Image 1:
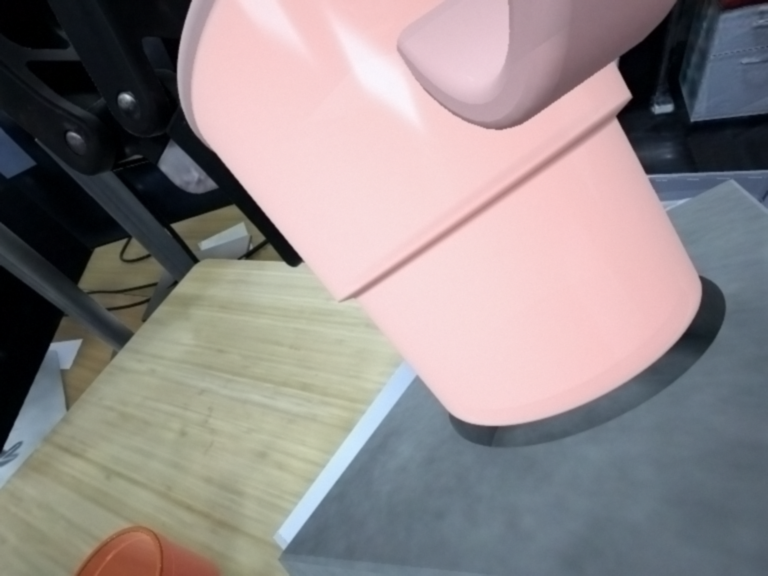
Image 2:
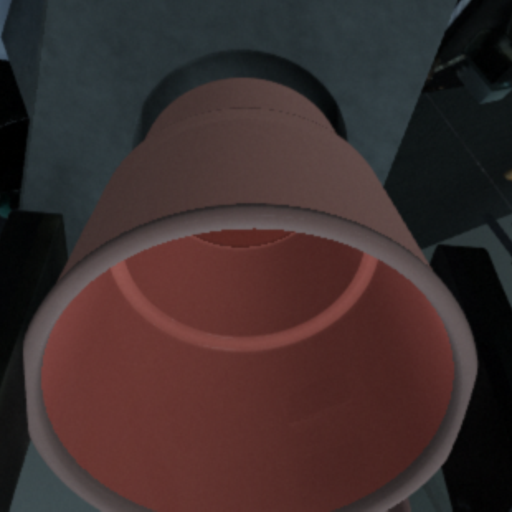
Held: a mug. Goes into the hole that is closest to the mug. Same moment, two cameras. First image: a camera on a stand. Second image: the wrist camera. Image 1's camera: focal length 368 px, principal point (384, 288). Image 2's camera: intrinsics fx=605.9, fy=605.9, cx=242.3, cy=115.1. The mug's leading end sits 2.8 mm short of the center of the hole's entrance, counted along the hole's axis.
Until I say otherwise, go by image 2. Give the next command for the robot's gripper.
Shift the mug 2.7 mm towards the camera. Then slide it straight in.
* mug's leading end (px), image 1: (554, 341)
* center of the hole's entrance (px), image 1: (559, 348)
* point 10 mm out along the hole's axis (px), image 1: (530, 306)
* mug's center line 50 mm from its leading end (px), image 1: (399, 115)
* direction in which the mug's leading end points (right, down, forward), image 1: [0.58, 0.82, 0.05]
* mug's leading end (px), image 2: (241, 168)
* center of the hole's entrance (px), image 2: (240, 152)
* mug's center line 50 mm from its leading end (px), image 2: (246, 320)
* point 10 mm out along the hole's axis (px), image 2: (240, 173)
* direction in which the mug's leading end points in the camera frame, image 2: [-0.02, -0.41, 0.91]
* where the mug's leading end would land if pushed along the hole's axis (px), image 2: (241, 162)
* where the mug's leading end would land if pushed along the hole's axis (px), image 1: (562, 354)

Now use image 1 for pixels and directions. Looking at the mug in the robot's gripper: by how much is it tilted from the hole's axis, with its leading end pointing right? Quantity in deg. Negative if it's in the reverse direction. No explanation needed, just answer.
-1
